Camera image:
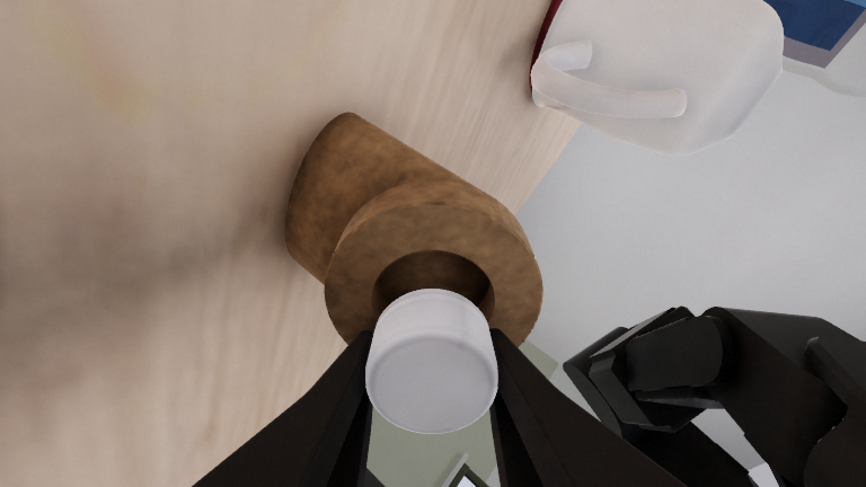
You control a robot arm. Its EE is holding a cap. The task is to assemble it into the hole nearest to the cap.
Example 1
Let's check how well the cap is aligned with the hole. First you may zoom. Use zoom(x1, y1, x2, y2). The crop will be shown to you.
zoom(260, 130, 540, 410)
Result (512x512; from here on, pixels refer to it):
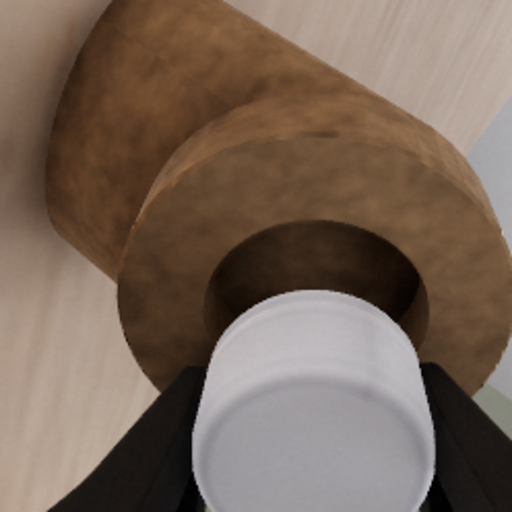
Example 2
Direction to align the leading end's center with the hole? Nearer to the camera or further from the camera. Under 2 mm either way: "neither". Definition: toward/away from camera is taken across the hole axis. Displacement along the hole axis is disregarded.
nearer
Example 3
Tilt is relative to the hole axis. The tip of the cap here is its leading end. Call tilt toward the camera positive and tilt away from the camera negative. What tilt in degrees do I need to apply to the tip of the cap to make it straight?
+5.9°
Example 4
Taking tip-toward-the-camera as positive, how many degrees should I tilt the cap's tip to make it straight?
5.9 degrees
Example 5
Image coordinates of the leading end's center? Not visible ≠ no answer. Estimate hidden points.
(314, 372)
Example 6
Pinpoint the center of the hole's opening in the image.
(316, 317)
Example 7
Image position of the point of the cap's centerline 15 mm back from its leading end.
(313, 437)
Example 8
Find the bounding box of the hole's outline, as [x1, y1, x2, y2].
[203, 219, 429, 401]
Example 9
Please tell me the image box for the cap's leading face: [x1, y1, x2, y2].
[214, 285, 414, 450]
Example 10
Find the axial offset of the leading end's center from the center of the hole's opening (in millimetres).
2.5
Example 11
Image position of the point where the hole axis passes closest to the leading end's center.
(315, 327)
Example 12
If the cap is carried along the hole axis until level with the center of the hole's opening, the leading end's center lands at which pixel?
(314, 362)
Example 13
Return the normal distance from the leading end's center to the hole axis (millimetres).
8.9
